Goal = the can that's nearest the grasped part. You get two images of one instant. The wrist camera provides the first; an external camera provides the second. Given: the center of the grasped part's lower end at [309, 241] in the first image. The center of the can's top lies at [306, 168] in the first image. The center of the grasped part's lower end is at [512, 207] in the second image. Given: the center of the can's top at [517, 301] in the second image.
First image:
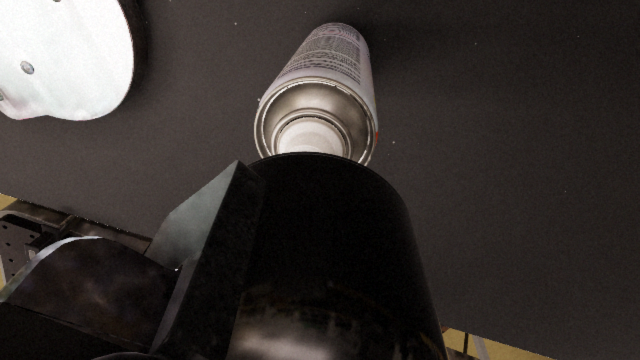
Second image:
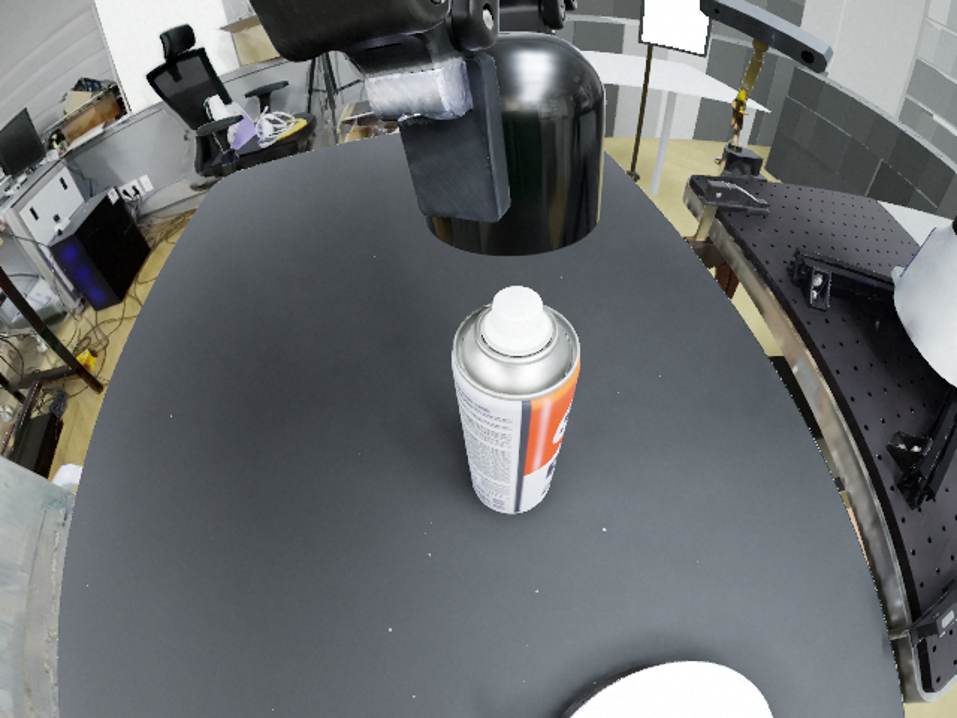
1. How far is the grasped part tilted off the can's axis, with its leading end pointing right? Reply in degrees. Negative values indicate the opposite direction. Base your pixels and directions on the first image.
-3.2

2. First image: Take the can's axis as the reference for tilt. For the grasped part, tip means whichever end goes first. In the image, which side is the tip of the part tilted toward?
Left

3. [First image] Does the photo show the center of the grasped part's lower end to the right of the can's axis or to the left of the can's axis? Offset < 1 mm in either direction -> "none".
Right

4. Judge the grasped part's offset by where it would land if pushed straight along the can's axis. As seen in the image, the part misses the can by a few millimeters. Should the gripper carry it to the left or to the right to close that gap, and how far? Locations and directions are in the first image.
To the left, 5.5 mm

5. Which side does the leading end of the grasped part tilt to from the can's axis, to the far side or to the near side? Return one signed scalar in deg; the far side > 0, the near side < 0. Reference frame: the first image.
1.0
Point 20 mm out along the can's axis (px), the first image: [297, 202]
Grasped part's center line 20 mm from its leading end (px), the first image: [302, 307]
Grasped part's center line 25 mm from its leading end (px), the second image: [508, 130]
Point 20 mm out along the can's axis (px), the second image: [518, 256]
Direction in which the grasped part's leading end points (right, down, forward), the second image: [0.08, 0.65, 0.76]
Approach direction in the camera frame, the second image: [0.05, 0.61, 0.79]
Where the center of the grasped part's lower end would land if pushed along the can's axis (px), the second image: [512, 291]
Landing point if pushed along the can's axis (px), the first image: [321, 171]
